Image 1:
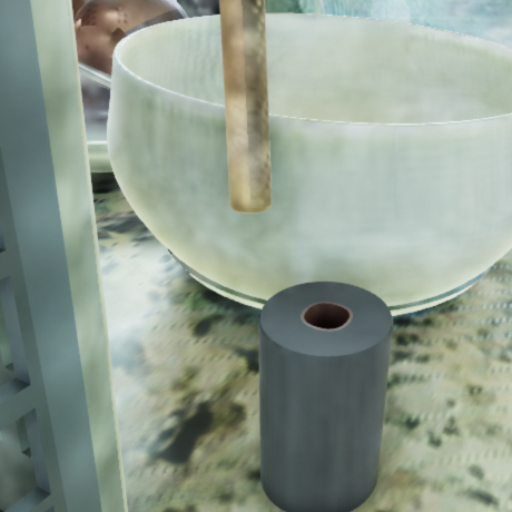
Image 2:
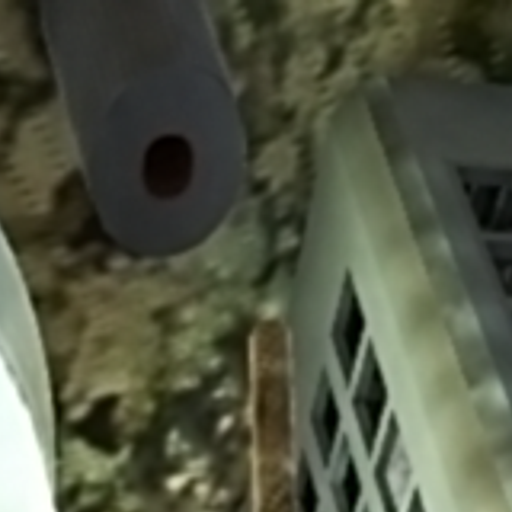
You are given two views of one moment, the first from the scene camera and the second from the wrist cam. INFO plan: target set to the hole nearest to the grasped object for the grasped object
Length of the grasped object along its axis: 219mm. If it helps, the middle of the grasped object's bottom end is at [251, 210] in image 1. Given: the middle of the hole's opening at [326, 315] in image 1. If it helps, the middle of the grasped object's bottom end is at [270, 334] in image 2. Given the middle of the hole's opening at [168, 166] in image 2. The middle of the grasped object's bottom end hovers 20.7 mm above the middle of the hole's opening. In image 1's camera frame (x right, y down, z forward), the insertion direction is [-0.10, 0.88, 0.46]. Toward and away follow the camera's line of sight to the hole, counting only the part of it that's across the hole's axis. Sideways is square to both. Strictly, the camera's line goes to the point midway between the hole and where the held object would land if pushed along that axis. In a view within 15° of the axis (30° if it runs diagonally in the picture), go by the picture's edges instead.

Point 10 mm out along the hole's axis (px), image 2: [184, 219]
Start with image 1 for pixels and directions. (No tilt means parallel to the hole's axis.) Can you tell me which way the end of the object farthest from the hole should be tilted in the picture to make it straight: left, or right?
Right
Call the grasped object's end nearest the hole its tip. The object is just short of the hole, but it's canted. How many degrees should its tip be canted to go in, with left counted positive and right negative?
+2°
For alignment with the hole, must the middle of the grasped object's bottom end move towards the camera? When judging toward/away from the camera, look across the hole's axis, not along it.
No
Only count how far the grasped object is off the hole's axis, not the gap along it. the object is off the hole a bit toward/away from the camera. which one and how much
toward, 5.3 mm
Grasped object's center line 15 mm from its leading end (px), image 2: [273, 433]
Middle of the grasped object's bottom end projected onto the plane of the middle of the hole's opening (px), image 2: [235, 226]
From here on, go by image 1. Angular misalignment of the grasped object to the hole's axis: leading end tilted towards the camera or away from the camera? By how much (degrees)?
Towards, 13°
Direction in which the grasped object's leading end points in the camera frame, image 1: [-0.02, 0.97, 0.25]
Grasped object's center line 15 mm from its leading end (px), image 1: [246, 96]
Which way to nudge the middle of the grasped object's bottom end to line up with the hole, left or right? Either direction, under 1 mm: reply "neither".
Right
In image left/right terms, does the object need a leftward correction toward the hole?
No
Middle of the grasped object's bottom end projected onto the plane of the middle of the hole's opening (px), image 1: [253, 336]
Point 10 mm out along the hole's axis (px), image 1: [329, 260]
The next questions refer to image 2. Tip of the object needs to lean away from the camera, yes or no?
Yes
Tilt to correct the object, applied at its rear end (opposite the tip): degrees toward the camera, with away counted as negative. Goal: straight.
3°
